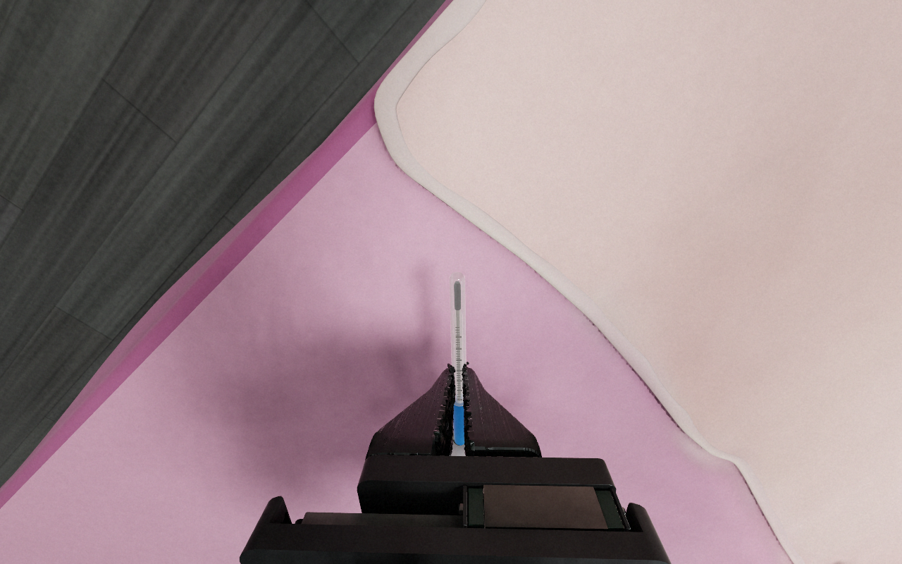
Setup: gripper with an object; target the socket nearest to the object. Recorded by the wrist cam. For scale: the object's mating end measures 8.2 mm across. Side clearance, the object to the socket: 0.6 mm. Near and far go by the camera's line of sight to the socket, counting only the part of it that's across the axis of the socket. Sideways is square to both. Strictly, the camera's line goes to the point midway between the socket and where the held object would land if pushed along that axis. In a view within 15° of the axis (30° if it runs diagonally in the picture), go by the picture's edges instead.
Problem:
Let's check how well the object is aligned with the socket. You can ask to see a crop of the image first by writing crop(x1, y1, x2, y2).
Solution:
crop(410, 380, 510, 480)
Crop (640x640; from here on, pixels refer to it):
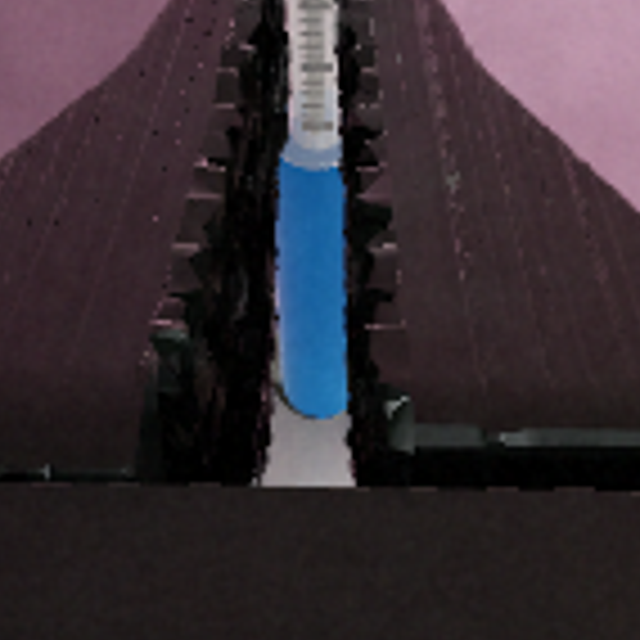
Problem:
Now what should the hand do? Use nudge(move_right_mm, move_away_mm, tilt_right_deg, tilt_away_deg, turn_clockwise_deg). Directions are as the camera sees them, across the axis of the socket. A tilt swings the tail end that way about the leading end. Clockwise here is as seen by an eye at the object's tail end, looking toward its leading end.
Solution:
nudge(-1.0, 1.3, 14, -3, 0)
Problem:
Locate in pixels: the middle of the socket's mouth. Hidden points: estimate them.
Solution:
(316, 372)
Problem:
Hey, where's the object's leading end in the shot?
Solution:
(321, 383)
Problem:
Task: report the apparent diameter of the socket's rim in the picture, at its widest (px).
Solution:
99 px
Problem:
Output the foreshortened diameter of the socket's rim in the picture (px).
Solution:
90 px
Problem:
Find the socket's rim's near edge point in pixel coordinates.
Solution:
(295, 414)
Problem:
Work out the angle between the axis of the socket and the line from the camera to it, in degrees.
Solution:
24°
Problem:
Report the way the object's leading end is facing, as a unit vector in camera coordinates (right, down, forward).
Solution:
[0.03, 0.82, 0.58]
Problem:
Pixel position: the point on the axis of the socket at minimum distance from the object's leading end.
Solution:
(318, 367)
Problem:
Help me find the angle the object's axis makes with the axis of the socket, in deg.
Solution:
15°
